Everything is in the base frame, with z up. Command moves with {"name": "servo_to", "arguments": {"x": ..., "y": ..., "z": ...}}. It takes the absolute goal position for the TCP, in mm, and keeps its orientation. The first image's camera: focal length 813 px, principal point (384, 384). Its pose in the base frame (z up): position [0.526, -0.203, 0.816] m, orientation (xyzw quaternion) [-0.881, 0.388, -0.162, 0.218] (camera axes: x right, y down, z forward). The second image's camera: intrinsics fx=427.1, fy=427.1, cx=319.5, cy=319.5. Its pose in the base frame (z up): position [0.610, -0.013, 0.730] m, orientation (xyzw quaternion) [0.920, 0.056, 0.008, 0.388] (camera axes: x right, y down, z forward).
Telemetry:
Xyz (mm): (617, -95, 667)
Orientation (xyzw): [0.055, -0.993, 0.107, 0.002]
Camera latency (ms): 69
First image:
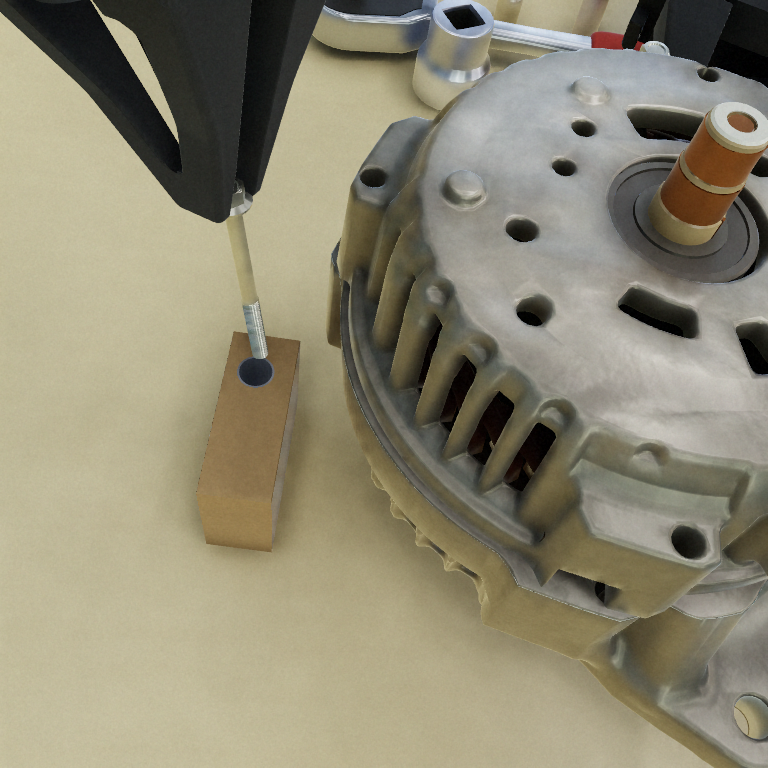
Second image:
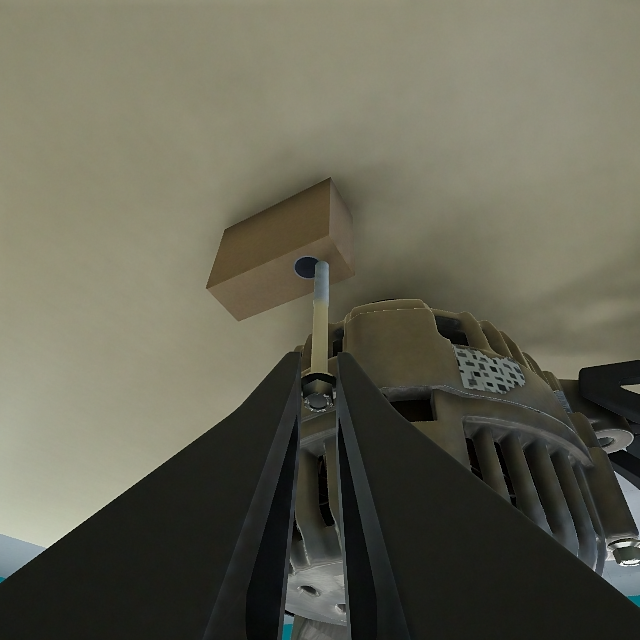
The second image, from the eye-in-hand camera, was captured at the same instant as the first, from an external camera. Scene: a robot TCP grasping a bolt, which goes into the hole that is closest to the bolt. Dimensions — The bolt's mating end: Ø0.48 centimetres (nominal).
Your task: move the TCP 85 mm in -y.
{"name": "servo_to", "arguments": {"x": 617, "y": -180, "z": 667}}
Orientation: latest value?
[0.055, -0.993, 0.107, 0.002]
